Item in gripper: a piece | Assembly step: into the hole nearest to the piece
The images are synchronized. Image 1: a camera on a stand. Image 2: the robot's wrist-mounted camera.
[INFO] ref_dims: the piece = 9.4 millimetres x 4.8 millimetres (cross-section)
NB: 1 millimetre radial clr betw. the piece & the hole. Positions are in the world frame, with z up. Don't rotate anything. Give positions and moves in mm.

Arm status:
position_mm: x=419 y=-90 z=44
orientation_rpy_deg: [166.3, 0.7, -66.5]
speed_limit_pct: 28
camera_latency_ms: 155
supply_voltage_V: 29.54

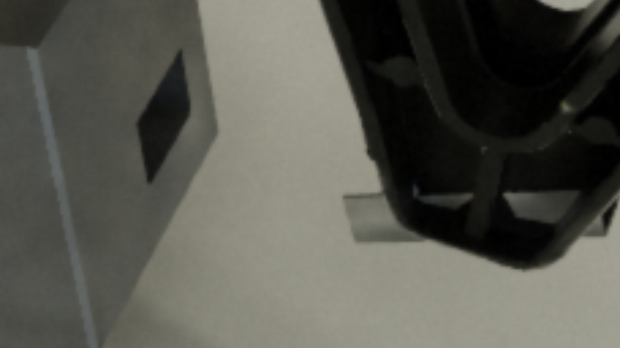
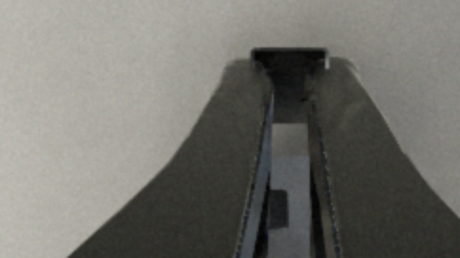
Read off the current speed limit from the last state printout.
28%
